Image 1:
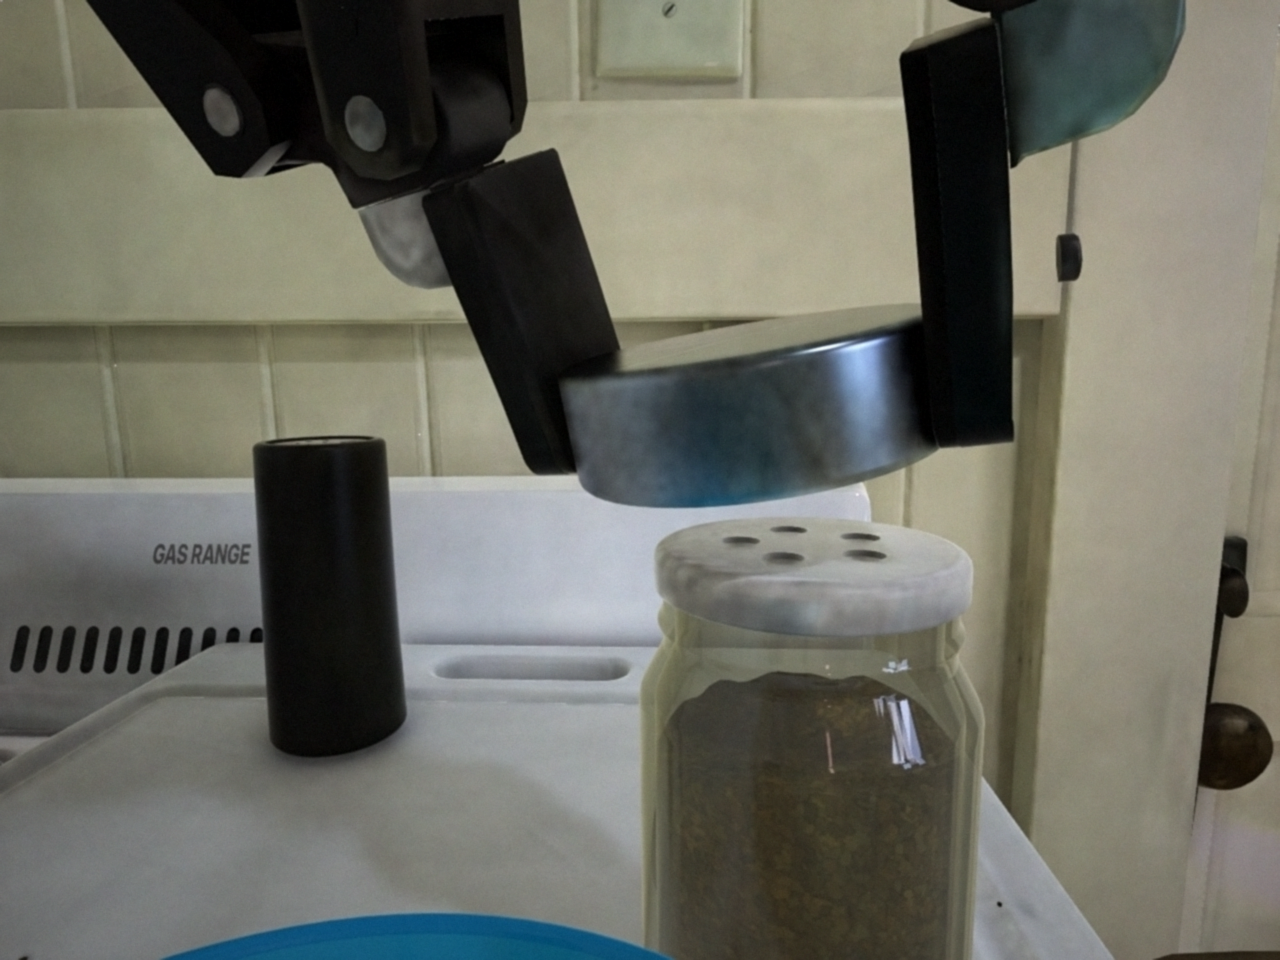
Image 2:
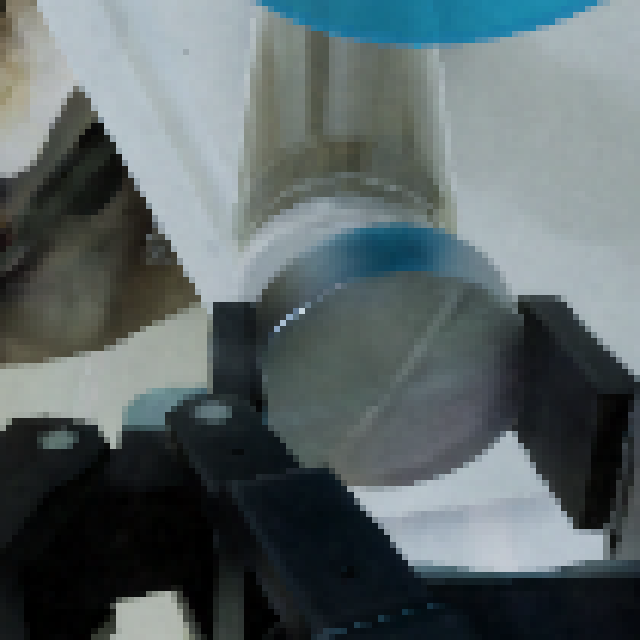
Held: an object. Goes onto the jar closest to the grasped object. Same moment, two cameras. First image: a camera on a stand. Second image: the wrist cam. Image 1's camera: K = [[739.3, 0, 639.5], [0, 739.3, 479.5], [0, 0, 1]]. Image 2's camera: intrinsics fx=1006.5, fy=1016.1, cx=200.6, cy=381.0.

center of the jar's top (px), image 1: [806, 543]
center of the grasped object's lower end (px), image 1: [758, 450]
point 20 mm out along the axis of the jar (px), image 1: [809, 383]
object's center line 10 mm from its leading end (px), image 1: [746, 370]
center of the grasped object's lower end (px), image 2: [378, 337]
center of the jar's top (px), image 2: [344, 300]
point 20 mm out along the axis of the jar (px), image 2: [344, 386]
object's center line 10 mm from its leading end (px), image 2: [387, 375]
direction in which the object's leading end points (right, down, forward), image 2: [-0.02, -0.64, 0.77]
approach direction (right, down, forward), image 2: [0.09, -0.76, 0.65]
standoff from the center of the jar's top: 12 mm
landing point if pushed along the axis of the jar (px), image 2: [376, 287]
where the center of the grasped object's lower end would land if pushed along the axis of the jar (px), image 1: [757, 545]
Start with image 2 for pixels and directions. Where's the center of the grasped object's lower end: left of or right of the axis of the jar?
right
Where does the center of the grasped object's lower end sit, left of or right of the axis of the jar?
right
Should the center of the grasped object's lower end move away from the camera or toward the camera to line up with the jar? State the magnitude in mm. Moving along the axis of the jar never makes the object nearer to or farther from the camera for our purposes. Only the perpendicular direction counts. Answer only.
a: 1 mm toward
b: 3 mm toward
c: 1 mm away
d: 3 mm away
d
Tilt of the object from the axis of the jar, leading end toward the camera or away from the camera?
away
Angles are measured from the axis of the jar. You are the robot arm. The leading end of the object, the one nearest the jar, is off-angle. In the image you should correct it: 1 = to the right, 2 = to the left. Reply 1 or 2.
1
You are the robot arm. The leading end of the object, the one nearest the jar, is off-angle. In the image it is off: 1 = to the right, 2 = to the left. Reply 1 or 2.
2
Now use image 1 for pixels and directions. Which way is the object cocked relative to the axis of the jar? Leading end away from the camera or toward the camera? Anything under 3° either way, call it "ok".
away
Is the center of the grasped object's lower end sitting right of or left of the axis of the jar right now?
left
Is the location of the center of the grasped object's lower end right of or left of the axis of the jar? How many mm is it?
left, 6 mm
